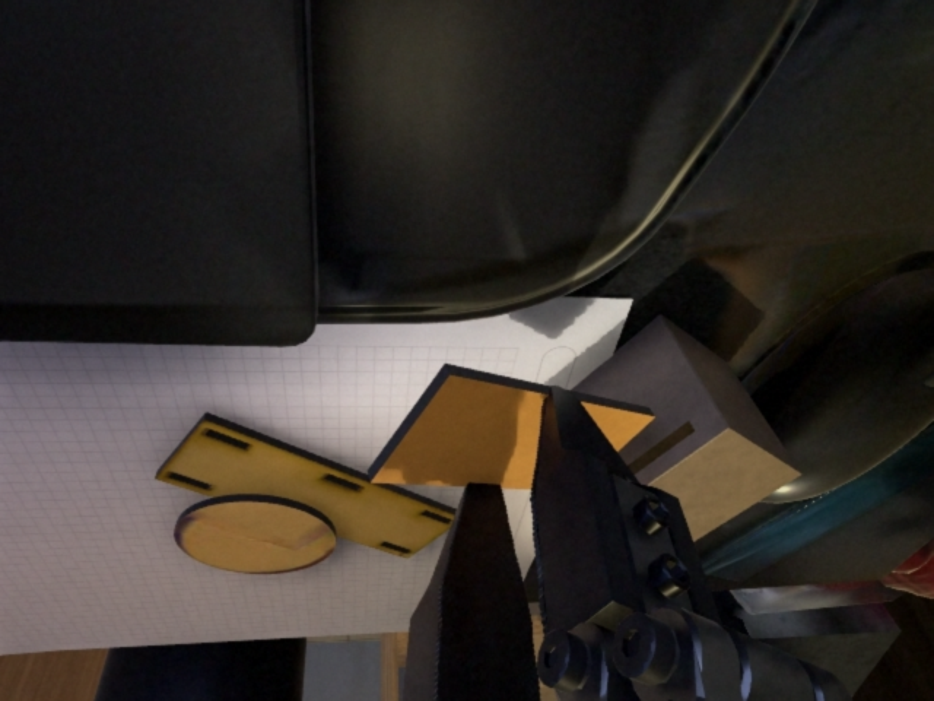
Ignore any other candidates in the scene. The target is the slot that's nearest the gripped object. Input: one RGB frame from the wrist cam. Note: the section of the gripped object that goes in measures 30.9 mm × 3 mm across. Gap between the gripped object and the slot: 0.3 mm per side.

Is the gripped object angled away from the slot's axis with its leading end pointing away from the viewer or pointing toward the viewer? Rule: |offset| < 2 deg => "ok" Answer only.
Away

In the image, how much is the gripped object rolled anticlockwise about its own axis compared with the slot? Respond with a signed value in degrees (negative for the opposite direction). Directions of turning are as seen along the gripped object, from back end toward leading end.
2

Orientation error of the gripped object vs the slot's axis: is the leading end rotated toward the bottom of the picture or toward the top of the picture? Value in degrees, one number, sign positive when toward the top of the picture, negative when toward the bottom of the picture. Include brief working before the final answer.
Leading end at (612, 451)
50 mm back along its center line: (454, 430)
If it were straight, that would be at (460, 374)
The difference has a component of 52.7 px toward the bottom of the picture
At about 4.83 px/mm, that's 52.7 / 4.83 = 10.9 mm
Its back end leans asin(10.9 / 50) = 13° that way, so its leading end points toward the top of the picture
Final answer: 13

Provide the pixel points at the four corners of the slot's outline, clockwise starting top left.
(598, 487), (689, 420), (695, 431), (602, 498)

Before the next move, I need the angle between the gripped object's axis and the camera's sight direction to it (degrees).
39 deg

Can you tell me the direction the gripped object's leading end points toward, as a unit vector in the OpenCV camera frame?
[0.78, 0.18, 0.60]

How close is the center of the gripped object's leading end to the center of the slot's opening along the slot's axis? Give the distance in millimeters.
12.1 mm

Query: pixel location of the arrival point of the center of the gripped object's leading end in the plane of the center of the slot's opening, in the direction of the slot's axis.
(641, 466)
